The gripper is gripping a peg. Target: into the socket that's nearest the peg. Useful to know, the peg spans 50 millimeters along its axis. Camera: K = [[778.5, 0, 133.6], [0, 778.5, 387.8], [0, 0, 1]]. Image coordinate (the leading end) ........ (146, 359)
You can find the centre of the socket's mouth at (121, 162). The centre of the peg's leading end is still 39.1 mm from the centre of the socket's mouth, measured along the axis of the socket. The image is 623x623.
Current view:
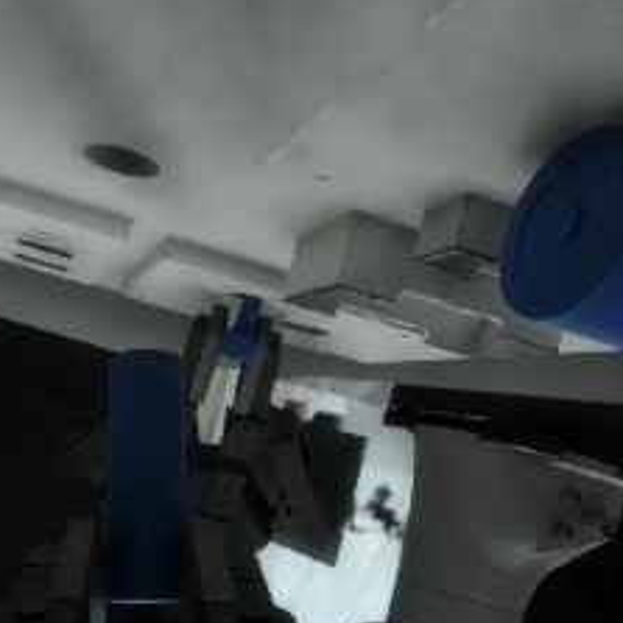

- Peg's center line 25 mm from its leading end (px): (145, 474)
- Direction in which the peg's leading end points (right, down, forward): [0.01, -0.96, 0.28]
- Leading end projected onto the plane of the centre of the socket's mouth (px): (192, 186)

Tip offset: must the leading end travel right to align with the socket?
No

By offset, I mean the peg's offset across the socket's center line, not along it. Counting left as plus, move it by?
15.9 mm

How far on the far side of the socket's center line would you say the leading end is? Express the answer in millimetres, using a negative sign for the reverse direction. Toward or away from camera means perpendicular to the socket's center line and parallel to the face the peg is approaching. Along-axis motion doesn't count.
3.2

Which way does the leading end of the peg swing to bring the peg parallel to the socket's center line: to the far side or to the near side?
Near side

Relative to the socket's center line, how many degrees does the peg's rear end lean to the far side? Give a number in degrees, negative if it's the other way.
-15

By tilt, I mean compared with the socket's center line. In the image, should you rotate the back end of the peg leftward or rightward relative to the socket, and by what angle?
Leftward, 13°

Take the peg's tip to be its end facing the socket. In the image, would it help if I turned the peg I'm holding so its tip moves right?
Yes
